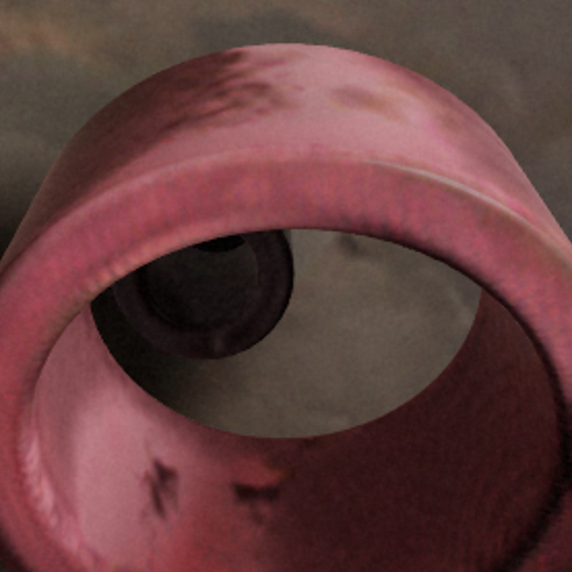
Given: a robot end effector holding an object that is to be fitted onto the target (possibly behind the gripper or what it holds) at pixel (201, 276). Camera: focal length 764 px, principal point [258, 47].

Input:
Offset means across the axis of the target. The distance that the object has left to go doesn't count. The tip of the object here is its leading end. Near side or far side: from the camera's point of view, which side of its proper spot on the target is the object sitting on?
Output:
Near side
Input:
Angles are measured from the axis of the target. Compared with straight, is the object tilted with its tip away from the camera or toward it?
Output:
It's tilted with its tip toward the camera.
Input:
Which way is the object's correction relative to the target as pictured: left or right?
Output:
Left
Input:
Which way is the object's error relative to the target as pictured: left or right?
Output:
Right
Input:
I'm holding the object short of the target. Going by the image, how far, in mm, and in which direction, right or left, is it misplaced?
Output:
11.7 mm, right
